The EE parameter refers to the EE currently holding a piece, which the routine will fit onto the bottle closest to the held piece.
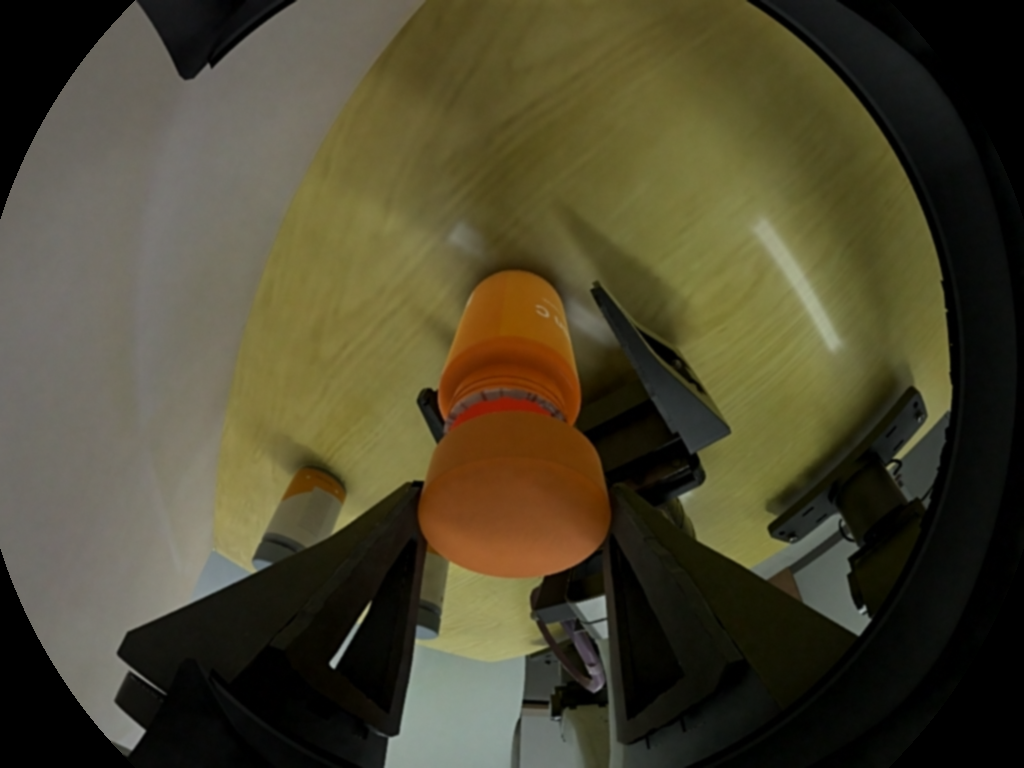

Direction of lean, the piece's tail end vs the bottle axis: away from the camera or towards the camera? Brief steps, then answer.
If it were straight, the piece would be seen about 50° from end-on
It's seen about 45° from end-on
Its tail end leans 50 - 45 = 5° towards the camera, so its leading end points away from the camera
Answer: Towards
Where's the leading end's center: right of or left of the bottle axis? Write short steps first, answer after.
Leading end at [515, 481], bottle at [506, 441]
Gap along the axis ≈ 15.3 mm
Pushed straight on, it lands at [516, 445]
Its miss has a component of 9.9 px right
Scale that way ≈ 3.15 px/mm
Offset = 9.9 / 3.15 = 3.1 mm
Answer: Right
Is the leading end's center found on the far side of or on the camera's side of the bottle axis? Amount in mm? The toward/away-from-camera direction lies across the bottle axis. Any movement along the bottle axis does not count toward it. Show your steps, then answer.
Leading end at [515, 481], bottle at [506, 441]
Gap along the axis ≈ 15.3 mm
Pushed straight on, it lands at [516, 445]
Its miss has a component of 3.7 px away from the camera
Scale that way ≈ 2.25 px/mm
Offset = 3.7 / 2.25 = 1.6 mm
Answer: Far side, 1.6 mm
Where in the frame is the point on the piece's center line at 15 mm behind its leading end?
[514, 521]
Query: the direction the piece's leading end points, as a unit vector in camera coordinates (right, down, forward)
[0.02, -0.49, 0.87]
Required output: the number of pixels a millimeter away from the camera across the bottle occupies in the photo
2.3
